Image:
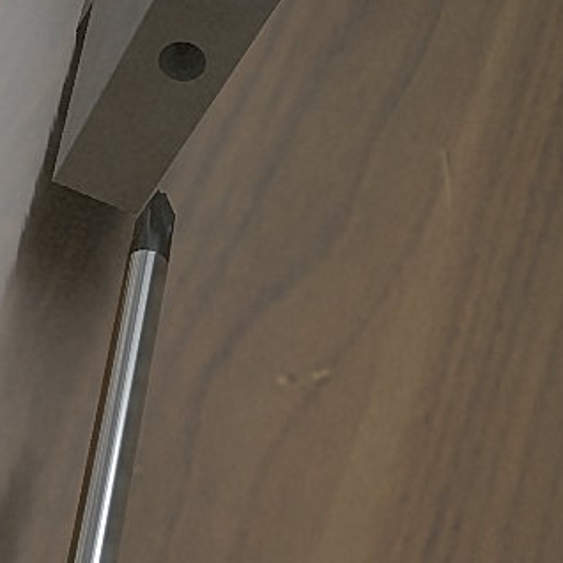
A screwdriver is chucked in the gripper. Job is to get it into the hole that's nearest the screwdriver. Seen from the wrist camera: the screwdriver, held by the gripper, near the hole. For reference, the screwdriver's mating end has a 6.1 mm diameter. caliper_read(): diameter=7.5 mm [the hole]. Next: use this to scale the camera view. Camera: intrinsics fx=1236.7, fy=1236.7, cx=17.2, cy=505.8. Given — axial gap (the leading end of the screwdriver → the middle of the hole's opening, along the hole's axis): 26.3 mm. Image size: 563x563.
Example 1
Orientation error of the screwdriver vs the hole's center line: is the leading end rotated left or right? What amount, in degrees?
Right, 1 degree
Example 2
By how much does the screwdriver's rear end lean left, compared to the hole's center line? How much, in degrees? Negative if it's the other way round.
1
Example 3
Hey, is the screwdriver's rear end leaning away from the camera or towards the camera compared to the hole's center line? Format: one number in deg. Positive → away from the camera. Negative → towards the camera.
0
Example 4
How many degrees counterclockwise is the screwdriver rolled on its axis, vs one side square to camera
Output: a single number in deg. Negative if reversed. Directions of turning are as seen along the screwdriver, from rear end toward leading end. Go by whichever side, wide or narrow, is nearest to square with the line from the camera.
-18
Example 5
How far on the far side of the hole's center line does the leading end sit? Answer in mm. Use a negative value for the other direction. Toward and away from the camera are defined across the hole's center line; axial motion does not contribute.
2.4
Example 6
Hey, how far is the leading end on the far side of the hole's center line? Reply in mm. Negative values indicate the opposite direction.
2.4
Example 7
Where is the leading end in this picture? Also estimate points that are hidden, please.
(160, 194)
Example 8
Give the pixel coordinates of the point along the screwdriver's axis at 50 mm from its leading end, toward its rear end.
(106, 476)
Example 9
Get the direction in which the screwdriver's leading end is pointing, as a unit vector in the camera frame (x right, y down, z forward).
[0.19, -0.84, 0.51]
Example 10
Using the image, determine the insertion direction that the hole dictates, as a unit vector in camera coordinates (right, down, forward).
[0.18, -0.84, 0.50]
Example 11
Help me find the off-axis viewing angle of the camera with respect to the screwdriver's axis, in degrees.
44 degrees
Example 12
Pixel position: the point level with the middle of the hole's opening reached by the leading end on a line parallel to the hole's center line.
(180, 74)
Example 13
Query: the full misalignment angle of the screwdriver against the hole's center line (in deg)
1 degree
